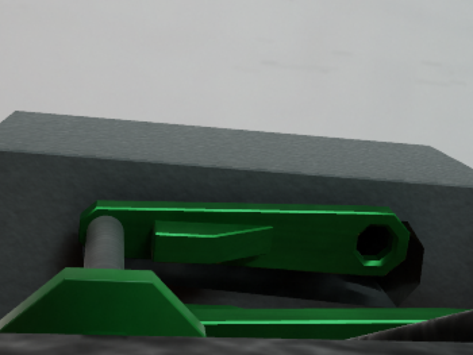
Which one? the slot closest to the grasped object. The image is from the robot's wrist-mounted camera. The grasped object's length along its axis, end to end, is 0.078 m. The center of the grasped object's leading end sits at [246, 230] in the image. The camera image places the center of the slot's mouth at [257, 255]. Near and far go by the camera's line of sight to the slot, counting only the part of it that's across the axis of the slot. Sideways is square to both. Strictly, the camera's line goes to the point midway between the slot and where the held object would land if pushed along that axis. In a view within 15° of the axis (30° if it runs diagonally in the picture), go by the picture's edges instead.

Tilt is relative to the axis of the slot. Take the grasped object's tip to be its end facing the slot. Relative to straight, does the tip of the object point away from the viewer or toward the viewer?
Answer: toward

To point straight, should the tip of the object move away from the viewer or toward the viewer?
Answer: away

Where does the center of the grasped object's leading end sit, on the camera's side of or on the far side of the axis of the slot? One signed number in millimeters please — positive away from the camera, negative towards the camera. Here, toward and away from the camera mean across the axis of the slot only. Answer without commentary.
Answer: -6.9

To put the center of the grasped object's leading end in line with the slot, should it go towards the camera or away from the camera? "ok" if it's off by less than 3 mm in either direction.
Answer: away
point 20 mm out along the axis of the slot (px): [271, 290]
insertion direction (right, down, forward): [-0.11, -0.09, 0.99]
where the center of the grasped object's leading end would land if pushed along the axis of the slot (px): [244, 226]
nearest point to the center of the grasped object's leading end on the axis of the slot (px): [259, 260]
